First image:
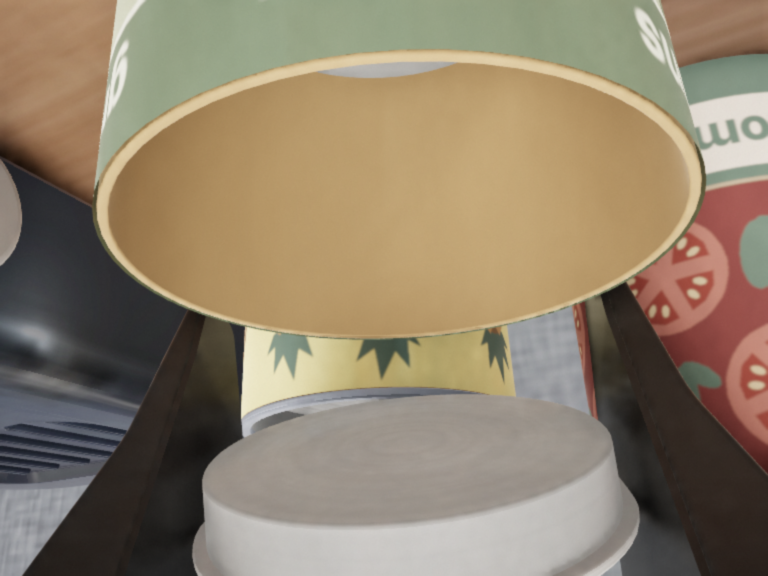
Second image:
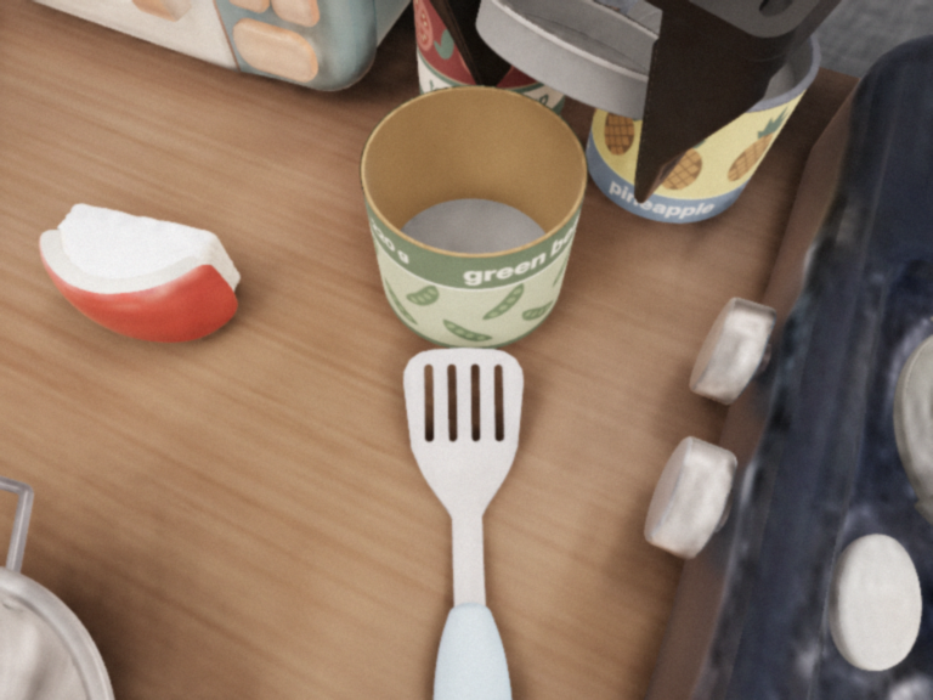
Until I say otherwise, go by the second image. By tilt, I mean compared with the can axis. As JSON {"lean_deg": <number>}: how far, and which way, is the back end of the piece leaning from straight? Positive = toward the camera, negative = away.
{"lean_deg": -22}

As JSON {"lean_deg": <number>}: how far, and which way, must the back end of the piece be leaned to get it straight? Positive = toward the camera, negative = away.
{"lean_deg": 22}

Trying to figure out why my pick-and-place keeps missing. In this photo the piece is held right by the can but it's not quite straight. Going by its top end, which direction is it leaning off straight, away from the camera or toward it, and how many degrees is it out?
Away from the camera, 22°

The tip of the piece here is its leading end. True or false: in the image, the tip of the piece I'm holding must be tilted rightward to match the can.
True

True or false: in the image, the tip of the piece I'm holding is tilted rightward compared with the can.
False

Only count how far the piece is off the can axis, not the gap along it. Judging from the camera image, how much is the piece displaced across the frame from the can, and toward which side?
25 mm toward the right

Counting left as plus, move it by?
25 mm

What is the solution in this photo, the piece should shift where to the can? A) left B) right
A

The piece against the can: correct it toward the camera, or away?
toward the camera

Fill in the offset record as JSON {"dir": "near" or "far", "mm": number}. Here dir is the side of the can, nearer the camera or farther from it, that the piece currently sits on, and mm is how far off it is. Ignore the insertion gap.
{"dir": "far", "mm": 25}
